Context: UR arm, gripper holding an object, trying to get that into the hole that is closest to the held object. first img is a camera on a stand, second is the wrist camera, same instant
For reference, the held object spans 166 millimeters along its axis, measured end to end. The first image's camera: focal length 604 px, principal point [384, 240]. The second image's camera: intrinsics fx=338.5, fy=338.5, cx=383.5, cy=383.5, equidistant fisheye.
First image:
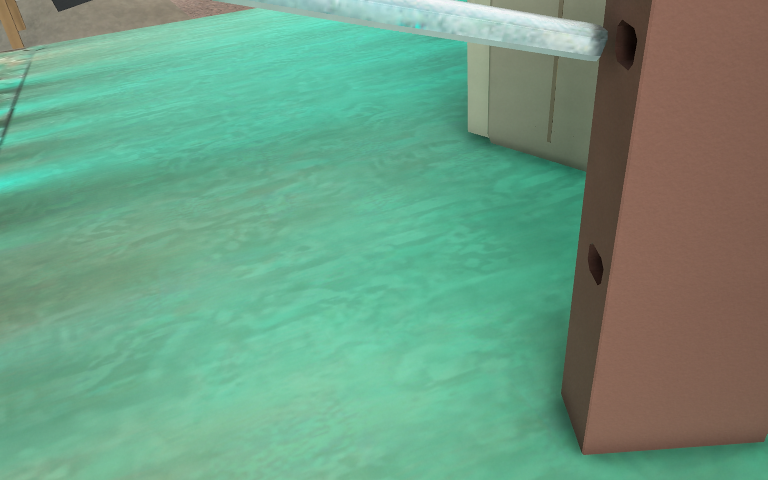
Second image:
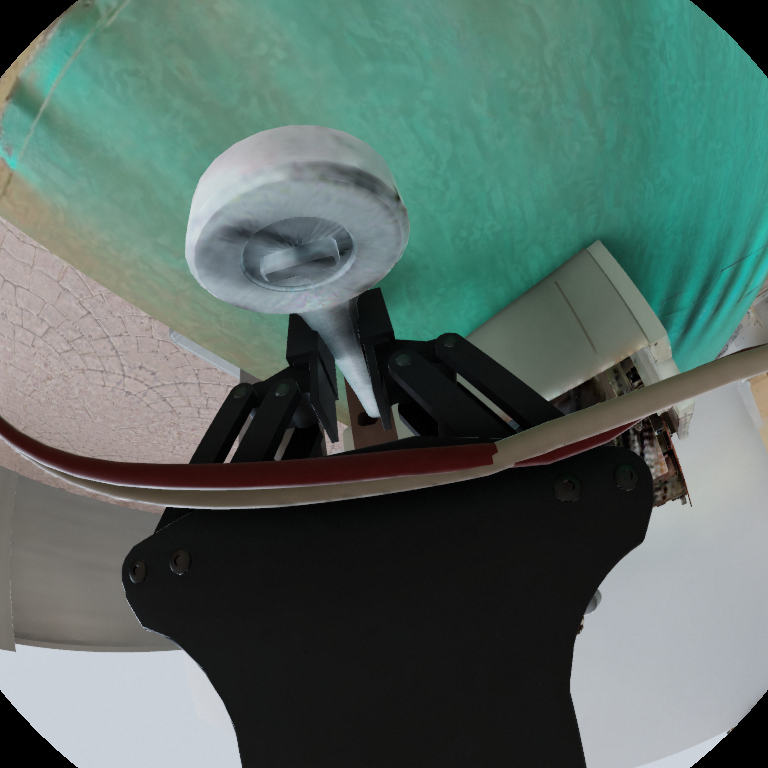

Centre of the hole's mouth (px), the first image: [625, 45]
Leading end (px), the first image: [598, 43]
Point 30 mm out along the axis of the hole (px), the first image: [485, 58]
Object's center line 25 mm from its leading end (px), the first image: [491, 25]
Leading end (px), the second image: [377, 411]
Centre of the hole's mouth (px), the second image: [367, 418]
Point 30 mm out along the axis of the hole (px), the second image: [357, 393]
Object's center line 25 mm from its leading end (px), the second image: [372, 401]
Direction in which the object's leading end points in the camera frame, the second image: [0.07, 0.27, 0.96]
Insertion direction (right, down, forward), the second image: [0.11, 0.50, 0.86]
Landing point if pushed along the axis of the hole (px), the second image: [377, 414]
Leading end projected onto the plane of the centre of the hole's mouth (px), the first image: [614, 42]
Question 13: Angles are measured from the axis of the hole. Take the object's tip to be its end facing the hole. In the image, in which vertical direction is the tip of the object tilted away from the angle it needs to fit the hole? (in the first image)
Down
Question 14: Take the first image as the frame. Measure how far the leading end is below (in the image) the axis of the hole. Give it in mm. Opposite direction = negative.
-1
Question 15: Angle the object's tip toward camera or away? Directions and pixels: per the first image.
toward
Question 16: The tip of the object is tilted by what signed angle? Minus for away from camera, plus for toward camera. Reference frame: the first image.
-5°
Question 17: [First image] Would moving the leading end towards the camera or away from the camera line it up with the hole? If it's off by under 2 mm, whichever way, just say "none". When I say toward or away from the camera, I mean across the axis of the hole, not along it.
Towards
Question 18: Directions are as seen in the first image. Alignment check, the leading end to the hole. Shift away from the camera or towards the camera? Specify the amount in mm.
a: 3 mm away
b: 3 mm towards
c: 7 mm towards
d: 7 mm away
c
